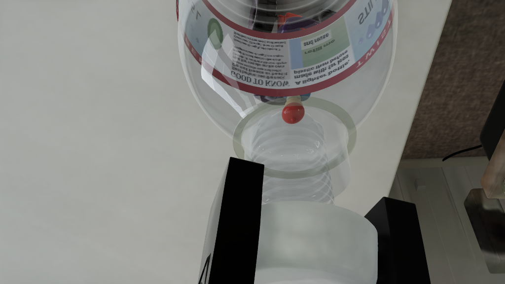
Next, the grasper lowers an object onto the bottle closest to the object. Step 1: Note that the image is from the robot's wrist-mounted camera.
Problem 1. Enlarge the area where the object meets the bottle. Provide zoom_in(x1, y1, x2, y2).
zoom_in(200, 74, 410, 284)
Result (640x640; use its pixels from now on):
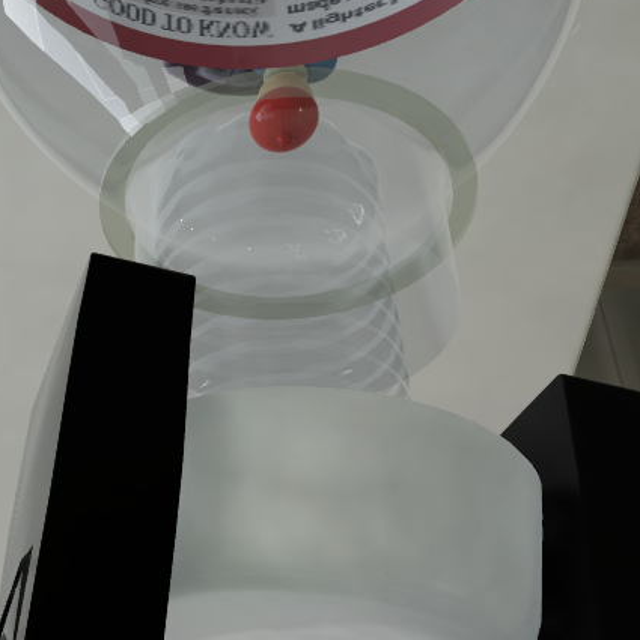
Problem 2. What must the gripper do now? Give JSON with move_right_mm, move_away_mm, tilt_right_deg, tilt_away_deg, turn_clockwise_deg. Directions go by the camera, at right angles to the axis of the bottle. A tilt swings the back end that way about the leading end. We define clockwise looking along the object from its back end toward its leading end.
{"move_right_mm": -1.0, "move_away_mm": -6.9, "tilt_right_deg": 8, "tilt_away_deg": -7, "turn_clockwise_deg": 0}
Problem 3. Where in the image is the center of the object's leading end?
(325, 474)
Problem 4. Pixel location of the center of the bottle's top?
(296, 322)
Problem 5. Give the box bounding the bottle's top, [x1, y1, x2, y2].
[135, 218, 463, 408]
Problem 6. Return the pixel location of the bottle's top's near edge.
(286, 217)
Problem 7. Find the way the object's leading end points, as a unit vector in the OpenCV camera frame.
[0.13, -0.83, 0.54]
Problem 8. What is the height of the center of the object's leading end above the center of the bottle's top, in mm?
8.0 mm
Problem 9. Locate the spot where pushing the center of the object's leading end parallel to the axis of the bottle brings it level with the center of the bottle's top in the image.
(316, 375)
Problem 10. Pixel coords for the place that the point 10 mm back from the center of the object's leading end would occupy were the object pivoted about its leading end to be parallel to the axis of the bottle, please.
(339, 613)
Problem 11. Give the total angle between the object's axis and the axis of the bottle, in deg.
11 degrees
